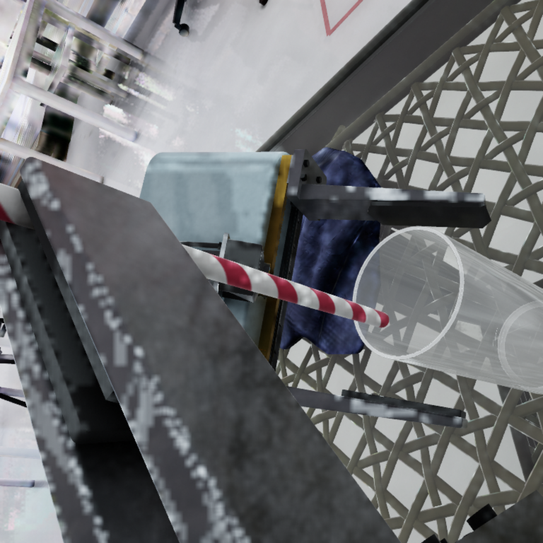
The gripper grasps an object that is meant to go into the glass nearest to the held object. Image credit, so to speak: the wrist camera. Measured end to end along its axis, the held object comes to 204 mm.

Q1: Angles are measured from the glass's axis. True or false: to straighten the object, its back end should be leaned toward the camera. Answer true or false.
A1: false
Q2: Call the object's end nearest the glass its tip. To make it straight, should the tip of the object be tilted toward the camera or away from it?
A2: The tip should be tilted 17° toward the camera.
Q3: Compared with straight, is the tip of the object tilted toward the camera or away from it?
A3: The tip is tilted 17° away from the camera.
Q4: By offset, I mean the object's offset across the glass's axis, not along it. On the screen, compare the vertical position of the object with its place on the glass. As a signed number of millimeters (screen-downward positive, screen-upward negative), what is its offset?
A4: +14.3 mm
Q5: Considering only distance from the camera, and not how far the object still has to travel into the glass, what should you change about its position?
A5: Move it closer to the camera
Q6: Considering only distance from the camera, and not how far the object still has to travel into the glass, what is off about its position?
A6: It is too far from the camera
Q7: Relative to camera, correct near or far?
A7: Near
